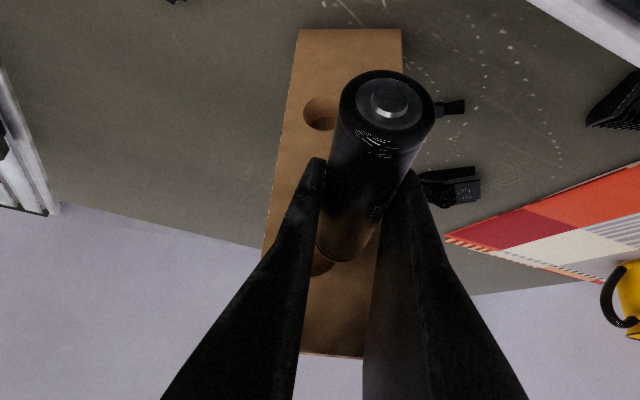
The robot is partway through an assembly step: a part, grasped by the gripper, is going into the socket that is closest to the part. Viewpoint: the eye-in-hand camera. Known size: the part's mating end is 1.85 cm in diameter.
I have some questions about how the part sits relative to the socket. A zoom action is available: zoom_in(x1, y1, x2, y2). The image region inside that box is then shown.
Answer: zoom_in(270, 120, 460, 310)
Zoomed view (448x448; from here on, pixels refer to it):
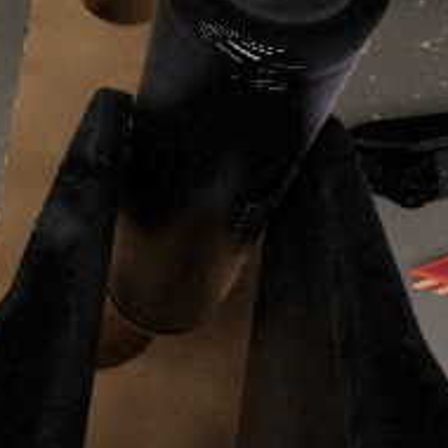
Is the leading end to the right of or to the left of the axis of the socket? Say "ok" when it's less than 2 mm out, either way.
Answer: right
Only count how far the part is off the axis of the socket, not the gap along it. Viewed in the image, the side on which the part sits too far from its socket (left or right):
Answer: Right
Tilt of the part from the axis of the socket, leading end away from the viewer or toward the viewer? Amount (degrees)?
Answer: 0.2 deg toward
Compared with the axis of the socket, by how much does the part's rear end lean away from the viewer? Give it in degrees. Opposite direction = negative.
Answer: 0.2
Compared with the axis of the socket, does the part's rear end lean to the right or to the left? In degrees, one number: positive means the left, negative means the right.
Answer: -9.8
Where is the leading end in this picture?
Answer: (163, 279)
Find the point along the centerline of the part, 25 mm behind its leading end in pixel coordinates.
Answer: (191, 203)
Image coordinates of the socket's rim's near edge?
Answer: (108, 368)
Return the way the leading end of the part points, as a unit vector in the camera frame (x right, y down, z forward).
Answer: [-0.09, 0.47, 0.88]
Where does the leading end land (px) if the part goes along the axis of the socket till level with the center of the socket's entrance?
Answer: (164, 290)
